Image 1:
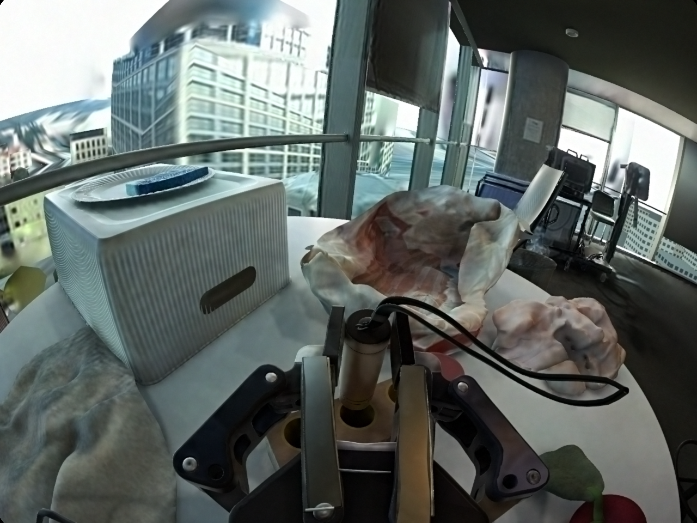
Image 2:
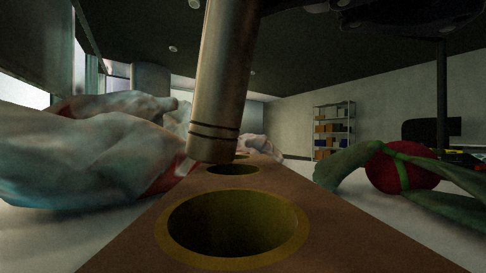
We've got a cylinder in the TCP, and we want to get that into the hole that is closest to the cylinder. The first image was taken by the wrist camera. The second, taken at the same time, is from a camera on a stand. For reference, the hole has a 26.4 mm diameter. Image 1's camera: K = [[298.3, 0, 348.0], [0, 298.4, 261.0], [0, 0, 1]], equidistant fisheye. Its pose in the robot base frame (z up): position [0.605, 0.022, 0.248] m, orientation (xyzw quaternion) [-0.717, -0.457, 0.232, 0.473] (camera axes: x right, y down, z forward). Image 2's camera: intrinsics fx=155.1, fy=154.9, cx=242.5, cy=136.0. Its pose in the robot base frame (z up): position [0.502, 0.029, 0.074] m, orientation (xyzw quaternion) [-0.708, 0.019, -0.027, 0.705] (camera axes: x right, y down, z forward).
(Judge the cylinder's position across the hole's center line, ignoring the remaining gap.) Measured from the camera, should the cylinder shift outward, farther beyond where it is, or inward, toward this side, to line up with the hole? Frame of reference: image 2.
Inward
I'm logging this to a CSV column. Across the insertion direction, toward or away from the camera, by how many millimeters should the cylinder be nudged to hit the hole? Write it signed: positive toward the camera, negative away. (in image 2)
5.4
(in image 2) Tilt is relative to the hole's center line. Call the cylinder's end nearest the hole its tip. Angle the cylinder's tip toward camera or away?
toward
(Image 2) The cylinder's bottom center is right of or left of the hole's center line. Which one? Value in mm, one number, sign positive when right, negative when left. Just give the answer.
-11.8
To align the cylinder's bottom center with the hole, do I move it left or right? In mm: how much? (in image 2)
11.8 mm right
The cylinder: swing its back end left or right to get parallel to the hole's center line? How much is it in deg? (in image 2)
9° left
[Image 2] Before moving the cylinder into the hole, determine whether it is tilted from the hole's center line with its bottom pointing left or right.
left
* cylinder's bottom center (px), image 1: [355, 395]
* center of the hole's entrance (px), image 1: [357, 413]
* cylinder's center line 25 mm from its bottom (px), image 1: [358, 380]
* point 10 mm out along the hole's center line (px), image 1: [359, 405]
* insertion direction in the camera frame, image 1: [-0.10, 0.89, 0.45]
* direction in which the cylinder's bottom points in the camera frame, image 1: [-0.06, 0.78, 0.63]
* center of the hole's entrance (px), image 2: [233, 168]
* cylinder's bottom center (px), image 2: [210, 156]
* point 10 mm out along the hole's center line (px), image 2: [233, 148]
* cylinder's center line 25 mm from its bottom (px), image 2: [218, 109]
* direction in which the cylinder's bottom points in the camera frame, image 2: [-0.19, 0.97, 0.12]
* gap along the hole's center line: 5.4 mm
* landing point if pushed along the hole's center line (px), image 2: [210, 166]
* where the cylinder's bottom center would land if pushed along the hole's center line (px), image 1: [354, 399]
